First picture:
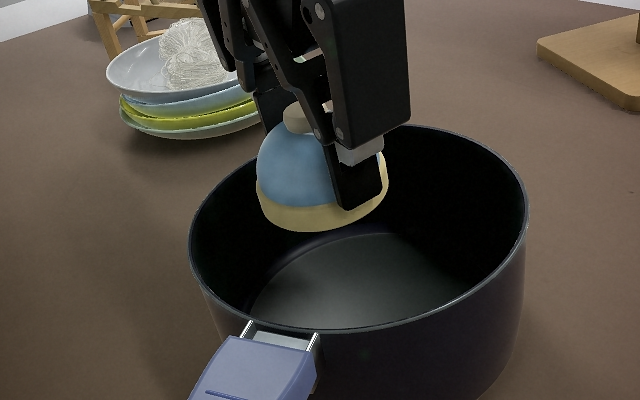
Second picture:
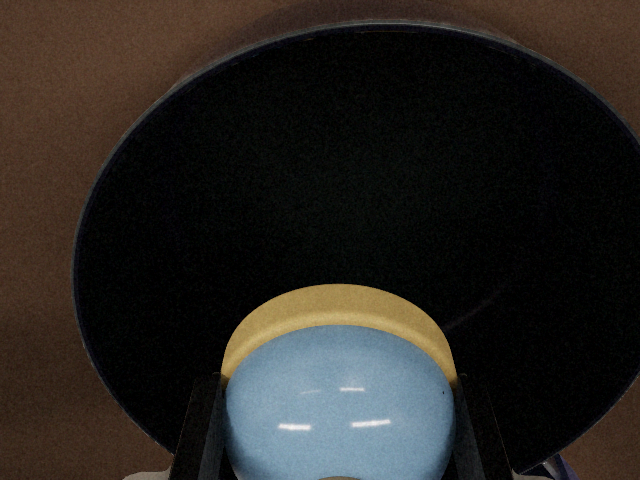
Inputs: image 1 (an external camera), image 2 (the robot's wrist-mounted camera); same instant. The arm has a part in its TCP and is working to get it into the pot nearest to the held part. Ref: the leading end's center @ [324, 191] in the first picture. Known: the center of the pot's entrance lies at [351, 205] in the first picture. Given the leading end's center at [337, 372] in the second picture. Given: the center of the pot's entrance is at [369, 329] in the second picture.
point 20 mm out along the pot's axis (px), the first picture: [346, 171]
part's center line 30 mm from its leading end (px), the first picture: [311, 140]
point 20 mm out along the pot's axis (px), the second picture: [374, 379]
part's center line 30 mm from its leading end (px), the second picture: [338, 465]
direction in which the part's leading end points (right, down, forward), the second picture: [0.02, -0.54, 0.84]
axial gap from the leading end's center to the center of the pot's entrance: 8.3 mm
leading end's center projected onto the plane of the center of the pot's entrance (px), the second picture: [336, 352]
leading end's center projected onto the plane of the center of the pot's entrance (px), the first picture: [327, 204]
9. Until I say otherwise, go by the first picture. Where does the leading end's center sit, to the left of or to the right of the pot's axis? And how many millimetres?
left, 12.3 mm
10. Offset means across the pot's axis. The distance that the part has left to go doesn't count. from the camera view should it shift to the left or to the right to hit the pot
to the right
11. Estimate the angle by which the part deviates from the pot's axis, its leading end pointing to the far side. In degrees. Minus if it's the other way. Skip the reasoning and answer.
+0.5
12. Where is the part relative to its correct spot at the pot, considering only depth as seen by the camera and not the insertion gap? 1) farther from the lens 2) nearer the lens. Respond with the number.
1
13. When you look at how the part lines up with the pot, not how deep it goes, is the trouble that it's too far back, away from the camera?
Yes
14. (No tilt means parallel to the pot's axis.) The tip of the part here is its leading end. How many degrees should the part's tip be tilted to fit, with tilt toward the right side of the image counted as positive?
-2.1°
